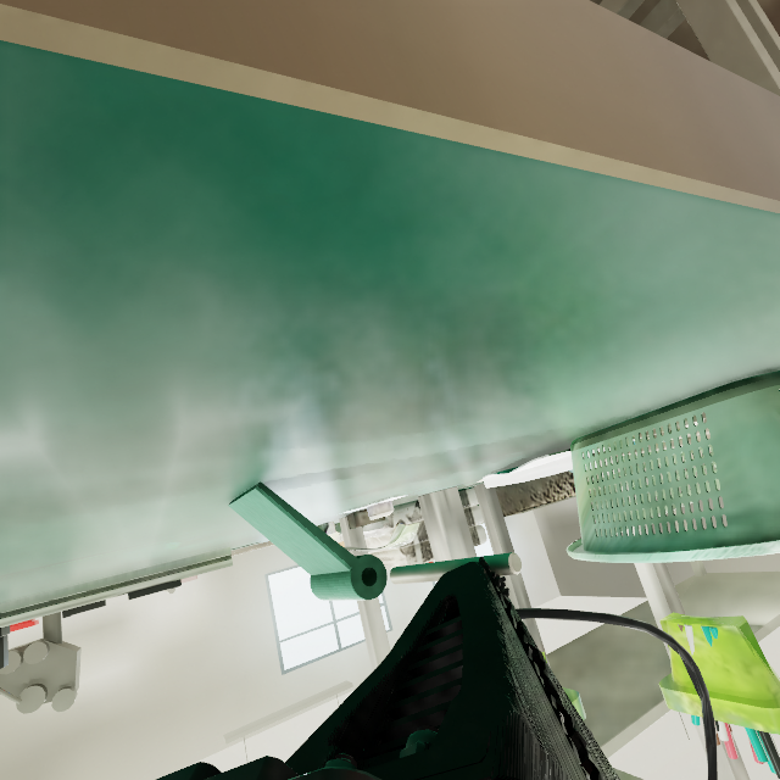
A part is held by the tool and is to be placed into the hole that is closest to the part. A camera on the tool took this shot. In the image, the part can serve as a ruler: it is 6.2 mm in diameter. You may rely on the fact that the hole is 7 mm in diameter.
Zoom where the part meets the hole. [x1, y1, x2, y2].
[320, 540, 450, 670]
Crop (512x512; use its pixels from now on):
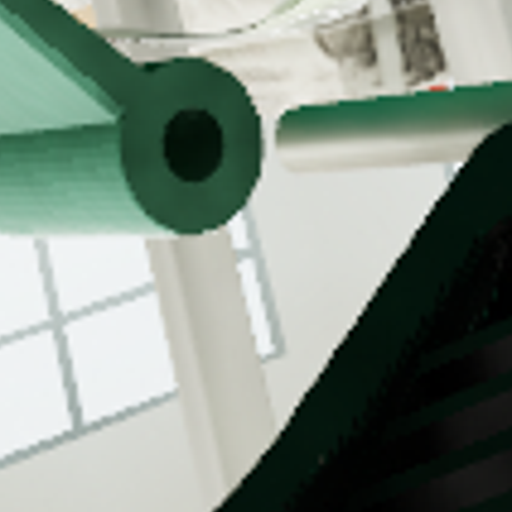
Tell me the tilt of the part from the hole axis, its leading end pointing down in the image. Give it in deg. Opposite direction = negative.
0.7
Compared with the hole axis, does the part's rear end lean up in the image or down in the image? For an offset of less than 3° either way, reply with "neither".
neither
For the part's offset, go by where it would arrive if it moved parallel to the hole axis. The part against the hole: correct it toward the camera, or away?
toward the camera
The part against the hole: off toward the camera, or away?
away
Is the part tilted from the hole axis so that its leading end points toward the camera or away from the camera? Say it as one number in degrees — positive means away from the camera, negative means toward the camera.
-8.7
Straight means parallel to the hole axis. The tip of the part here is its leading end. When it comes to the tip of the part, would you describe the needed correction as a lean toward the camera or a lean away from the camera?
Away
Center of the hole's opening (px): (193, 144)
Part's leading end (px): (294, 141)
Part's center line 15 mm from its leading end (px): (404, 129)
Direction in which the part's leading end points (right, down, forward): [-0.65, 0.34, 0.68]
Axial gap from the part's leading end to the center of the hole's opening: 9.4 mm
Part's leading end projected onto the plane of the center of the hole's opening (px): (244, 145)
